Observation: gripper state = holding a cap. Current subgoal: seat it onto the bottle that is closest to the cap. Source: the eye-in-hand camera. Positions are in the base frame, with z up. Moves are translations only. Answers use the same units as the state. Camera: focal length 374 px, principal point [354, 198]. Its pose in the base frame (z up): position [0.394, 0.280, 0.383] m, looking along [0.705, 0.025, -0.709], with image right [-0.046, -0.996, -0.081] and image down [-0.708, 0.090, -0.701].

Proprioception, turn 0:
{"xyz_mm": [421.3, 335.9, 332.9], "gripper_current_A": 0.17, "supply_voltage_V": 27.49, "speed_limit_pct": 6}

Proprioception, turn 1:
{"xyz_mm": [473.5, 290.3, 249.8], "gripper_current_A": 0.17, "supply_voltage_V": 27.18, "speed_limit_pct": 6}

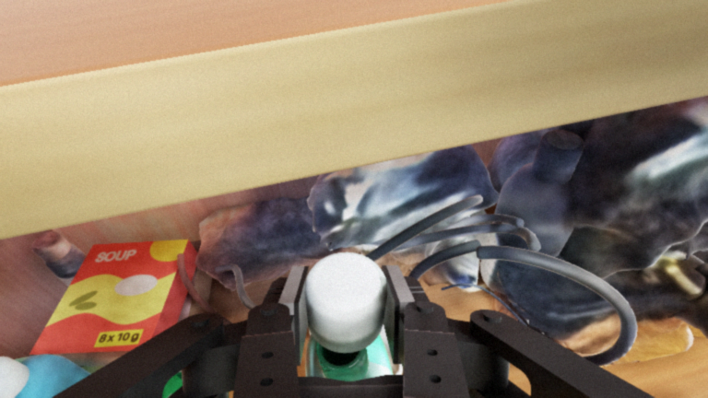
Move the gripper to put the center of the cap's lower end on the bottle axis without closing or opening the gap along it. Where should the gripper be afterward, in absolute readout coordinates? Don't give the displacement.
[471.8, 294.8, 249.8]

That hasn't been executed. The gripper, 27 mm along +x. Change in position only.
[27.0, 0.0, 0.0]
